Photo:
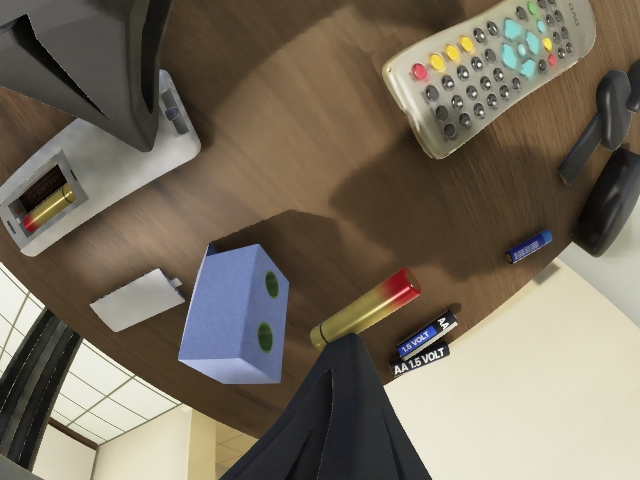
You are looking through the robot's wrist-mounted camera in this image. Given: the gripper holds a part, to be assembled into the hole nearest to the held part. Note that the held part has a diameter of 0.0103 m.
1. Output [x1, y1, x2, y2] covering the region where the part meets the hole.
[180, 200, 410, 430]
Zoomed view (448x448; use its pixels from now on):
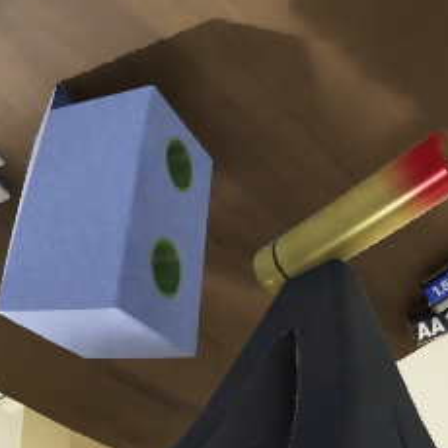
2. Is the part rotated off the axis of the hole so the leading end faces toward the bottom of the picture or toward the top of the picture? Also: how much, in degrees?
19° down
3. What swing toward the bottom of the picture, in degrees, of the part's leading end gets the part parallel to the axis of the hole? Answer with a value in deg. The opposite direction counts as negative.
-19
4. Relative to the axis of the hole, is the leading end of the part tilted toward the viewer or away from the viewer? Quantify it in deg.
21° away
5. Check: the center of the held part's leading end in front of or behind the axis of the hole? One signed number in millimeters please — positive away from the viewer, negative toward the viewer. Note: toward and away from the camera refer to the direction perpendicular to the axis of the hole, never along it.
1.1
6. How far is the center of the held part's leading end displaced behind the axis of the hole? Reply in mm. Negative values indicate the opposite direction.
1.1
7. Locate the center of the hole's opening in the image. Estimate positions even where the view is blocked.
(166, 267)
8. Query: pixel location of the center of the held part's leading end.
(269, 274)
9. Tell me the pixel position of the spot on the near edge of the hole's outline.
(152, 268)
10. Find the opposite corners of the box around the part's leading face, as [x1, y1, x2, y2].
[249, 251, 288, 298]
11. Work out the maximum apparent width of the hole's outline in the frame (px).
55
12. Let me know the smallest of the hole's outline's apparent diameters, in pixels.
27
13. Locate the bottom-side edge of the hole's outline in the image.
(169, 295)
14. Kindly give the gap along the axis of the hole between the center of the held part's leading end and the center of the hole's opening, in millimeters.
22.0
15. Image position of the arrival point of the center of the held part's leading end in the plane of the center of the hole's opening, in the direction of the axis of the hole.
(171, 285)
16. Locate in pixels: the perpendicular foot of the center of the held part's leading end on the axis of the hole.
(265, 256)
